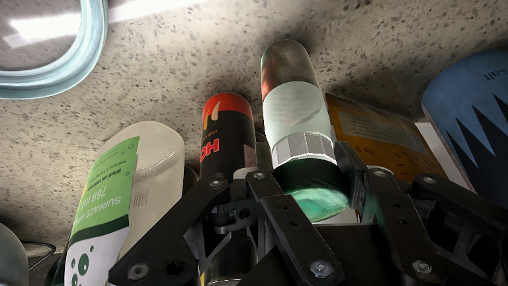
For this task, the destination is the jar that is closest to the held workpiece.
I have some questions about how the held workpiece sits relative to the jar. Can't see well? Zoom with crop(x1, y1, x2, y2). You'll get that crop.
crop(220, 120, 350, 250)
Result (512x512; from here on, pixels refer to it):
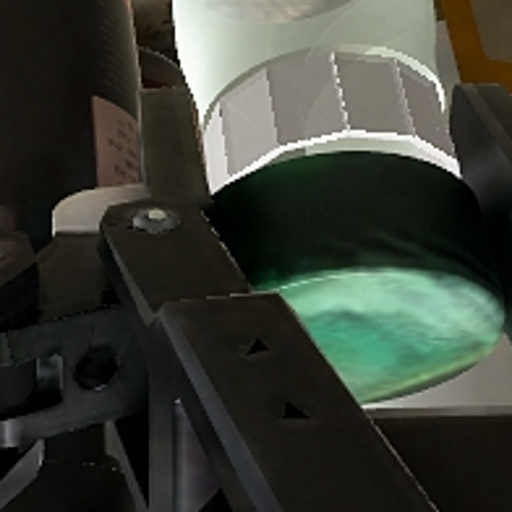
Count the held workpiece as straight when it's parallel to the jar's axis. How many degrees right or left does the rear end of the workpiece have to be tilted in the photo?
1.5° right.
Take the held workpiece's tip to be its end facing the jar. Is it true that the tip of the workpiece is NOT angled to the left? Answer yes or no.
yes
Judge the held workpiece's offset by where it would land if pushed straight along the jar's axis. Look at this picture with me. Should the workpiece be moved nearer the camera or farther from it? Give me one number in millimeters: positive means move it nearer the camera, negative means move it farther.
-2.7 mm
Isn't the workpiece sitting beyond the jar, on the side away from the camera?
No
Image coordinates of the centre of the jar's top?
(338, 205)
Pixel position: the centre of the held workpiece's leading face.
(330, 234)
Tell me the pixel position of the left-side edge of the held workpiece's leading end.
(183, 256)
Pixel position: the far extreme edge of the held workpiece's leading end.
(344, 302)
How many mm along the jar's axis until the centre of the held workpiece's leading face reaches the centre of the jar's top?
6.2 mm
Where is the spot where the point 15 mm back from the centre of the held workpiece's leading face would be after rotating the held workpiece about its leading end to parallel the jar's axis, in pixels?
(349, 331)
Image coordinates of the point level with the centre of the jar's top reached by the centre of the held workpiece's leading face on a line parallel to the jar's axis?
(323, 197)
